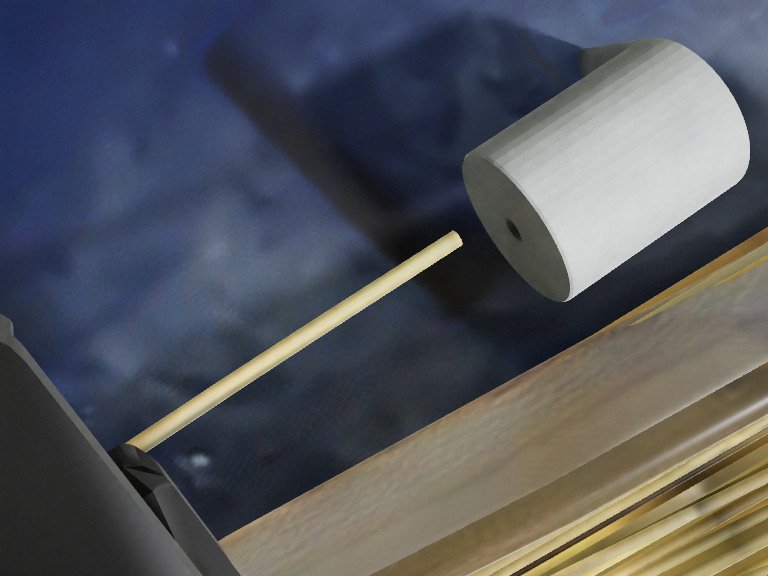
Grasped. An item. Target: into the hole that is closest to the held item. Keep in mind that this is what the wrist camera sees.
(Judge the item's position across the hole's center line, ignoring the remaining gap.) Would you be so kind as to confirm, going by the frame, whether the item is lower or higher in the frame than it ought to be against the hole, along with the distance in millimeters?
Higher, 5.5 mm
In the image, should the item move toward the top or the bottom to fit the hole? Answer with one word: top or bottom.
bottom
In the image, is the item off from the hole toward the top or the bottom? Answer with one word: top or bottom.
top
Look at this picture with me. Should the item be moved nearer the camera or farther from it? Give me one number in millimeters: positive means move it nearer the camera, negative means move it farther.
-3.2 mm
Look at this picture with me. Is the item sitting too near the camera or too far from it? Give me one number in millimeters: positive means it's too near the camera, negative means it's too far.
+3.2 mm
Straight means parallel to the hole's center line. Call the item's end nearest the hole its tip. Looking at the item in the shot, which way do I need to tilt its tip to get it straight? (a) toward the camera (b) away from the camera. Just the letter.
a
